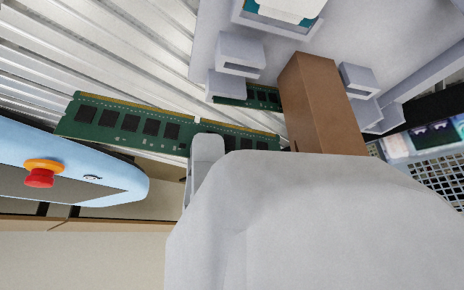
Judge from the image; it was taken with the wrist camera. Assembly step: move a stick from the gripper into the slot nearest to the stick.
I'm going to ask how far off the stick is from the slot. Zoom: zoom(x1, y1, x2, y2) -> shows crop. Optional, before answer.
zoom(110, 40, 360, 290)
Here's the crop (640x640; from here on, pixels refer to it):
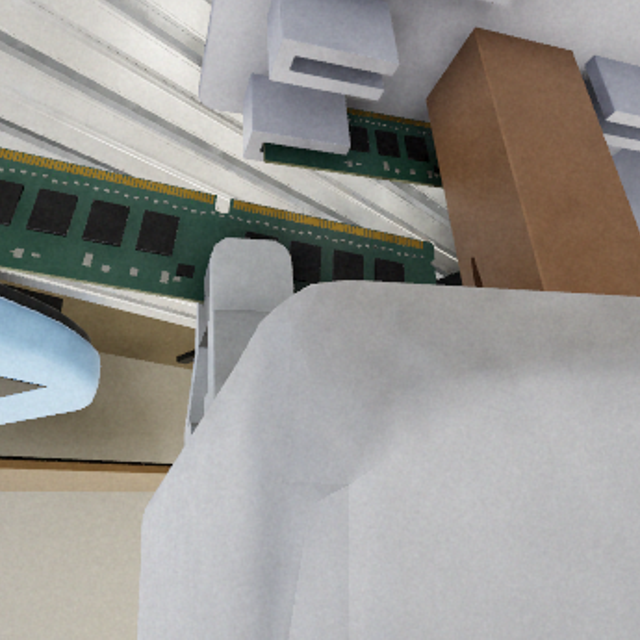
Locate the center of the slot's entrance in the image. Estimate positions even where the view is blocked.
(482, 306)
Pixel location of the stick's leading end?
(435, 291)
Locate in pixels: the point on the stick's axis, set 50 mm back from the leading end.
(259, 256)
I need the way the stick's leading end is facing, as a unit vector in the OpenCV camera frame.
[0.95, 0.19, 0.24]
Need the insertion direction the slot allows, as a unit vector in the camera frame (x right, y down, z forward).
[0.95, 0.08, 0.30]
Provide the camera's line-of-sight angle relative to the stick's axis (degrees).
63°
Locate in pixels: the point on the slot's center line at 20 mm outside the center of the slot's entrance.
(420, 301)
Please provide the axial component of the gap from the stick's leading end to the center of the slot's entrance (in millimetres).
16 mm
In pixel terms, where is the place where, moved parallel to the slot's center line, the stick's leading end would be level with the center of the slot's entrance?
(485, 295)
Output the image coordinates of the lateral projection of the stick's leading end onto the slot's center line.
(433, 302)
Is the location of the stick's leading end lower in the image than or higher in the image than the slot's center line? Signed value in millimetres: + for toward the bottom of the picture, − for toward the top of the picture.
-3
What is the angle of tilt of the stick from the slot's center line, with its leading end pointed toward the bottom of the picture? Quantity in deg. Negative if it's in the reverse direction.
+6
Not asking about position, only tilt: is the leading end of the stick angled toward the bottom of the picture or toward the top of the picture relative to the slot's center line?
down
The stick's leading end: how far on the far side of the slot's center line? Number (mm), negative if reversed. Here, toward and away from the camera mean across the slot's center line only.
-1
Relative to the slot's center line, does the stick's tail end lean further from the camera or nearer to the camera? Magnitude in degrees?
further, 3°
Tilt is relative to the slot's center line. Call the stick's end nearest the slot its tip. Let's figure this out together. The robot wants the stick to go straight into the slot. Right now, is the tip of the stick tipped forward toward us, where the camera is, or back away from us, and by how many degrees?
Forward toward us, 3 degrees.
